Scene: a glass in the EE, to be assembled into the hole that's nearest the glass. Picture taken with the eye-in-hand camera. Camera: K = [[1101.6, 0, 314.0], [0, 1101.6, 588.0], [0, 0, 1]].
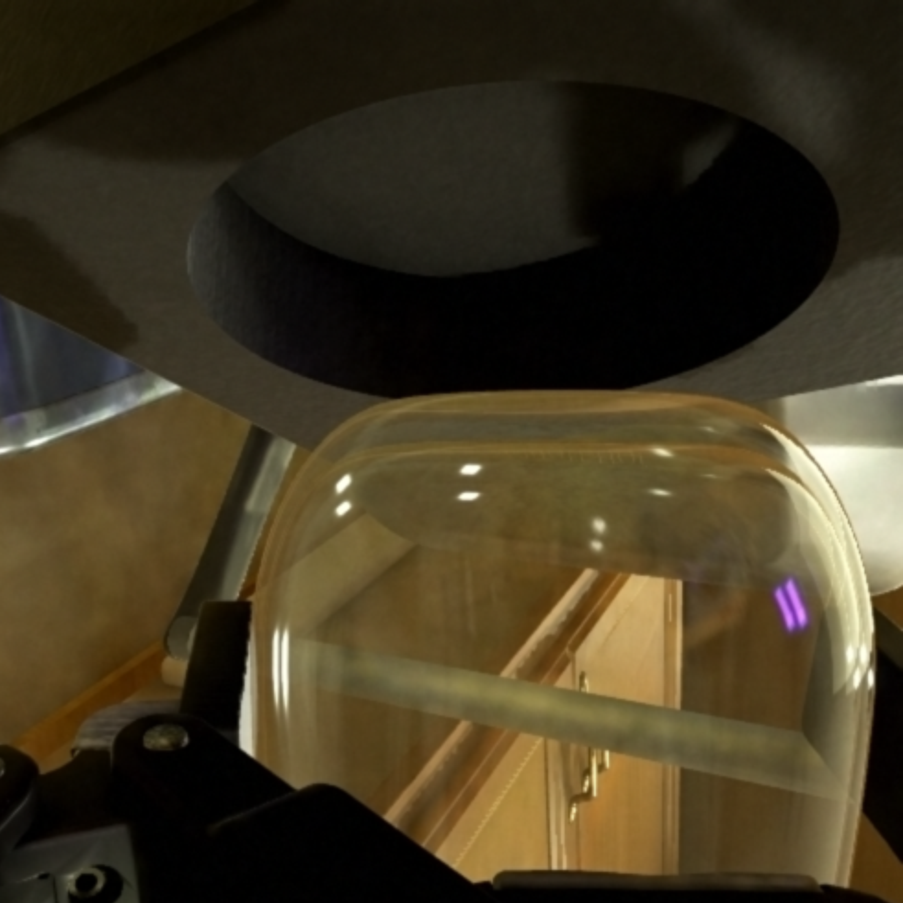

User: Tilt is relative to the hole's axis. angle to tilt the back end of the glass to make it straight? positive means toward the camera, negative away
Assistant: +18°
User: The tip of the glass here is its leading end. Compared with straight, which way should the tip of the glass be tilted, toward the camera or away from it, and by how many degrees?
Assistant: Away from the camera, 18°
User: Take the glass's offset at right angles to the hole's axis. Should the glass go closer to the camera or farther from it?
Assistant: Closer
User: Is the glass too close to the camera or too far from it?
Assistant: Too far
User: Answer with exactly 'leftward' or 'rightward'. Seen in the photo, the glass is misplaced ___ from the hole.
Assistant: rightward
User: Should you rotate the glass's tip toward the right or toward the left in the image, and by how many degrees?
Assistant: Toward the left, 2°
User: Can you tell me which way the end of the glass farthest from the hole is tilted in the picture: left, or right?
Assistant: Left
